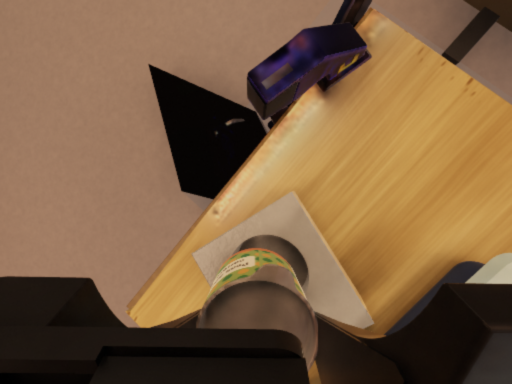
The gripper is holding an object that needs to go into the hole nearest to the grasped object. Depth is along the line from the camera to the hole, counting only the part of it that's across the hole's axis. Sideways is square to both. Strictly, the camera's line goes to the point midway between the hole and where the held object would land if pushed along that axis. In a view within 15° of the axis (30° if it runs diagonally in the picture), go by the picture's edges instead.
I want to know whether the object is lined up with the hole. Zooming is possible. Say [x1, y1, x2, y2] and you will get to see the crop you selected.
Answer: [210, 210, 360, 360]
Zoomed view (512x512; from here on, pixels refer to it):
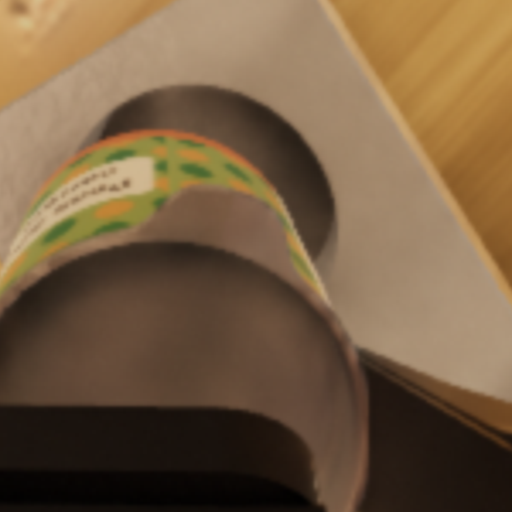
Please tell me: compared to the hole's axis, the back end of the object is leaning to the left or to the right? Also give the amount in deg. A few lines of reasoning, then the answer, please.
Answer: Leading end at [156, 269]
30 mm back along its center line: [158, 344]
If it were straight, that would be at [125, 334]
The difference has a component of 34.1 px to the right
At about 5.71 px/mm, that's 34.1 / 5.71 = 6.0 mm
Its back end leans asin(6.0 / 30) = 12° that way, so its leading end points to the left
So: 12° right
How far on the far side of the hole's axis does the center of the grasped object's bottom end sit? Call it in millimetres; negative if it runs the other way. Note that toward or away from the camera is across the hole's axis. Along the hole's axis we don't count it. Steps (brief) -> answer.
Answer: Leading end at [156, 269], hole at [195, 223]
Gap along the axis ≈ 15.7 mm
Pushed straight in, it lands at [169, 243]
Its miss has a component of 29.4 px further from the camera
Scale that way ≈ 4.25 px/mm
Offset = 29.4 / 4.25 = 6.9 mm
So: +6.9
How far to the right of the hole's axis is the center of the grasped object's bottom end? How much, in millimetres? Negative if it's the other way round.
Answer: -3.5
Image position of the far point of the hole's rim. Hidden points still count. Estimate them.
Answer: [140, 345]
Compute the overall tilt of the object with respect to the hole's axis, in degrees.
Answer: 12
